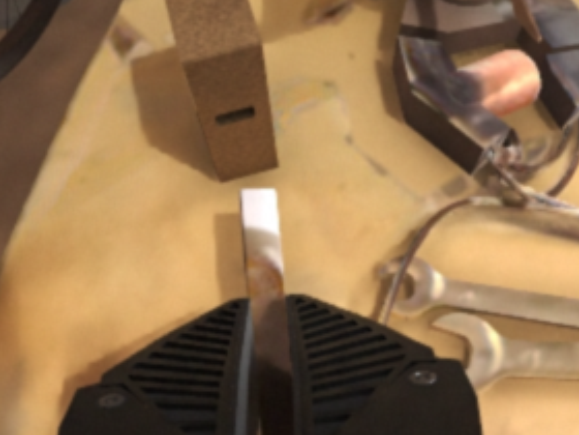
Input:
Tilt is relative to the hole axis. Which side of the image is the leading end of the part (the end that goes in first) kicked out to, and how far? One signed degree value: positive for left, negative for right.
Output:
-10°

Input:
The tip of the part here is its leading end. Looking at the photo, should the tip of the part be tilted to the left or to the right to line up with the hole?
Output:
To the left.

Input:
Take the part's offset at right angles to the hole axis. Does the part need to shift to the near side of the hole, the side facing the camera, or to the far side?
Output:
near
